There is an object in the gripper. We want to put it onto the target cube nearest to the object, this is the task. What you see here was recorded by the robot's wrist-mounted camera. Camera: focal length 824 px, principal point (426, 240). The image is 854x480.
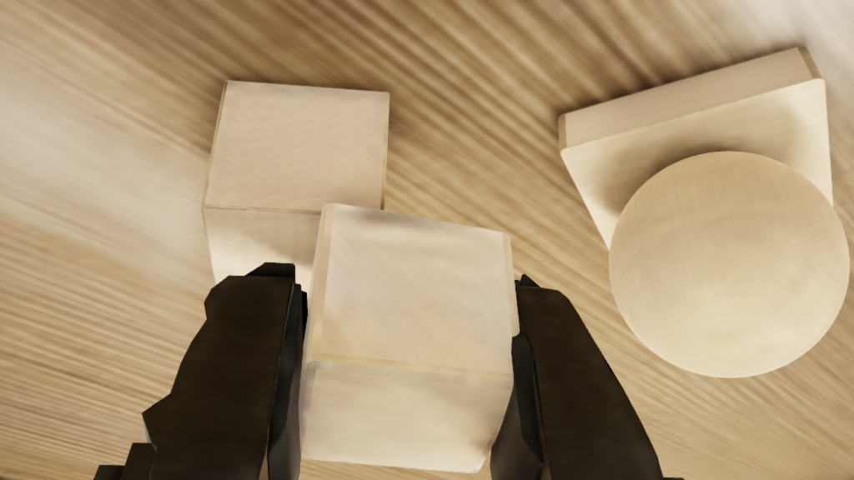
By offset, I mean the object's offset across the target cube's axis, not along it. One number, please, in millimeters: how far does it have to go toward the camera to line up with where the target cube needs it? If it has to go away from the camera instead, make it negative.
-7 mm
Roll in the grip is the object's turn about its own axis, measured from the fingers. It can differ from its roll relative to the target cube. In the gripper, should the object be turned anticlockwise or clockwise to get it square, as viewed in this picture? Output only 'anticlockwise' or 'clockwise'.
anticlockwise
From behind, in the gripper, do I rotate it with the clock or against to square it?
against
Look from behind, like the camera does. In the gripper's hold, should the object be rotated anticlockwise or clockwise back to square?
It should be rotated anticlockwise by 9 degrees.
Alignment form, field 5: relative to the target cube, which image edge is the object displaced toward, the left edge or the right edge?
Right edge
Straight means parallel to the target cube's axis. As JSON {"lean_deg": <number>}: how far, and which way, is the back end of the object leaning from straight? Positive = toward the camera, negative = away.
{"lean_deg": 7}
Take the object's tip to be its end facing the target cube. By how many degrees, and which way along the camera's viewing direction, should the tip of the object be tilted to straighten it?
7° toward the camera
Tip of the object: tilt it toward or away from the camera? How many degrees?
Toward, 7°
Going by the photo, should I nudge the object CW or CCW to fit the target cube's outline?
Nudge it 7° CCW.
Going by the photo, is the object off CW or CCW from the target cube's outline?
It's off 7° CW.
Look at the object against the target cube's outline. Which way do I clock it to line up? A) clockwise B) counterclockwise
B
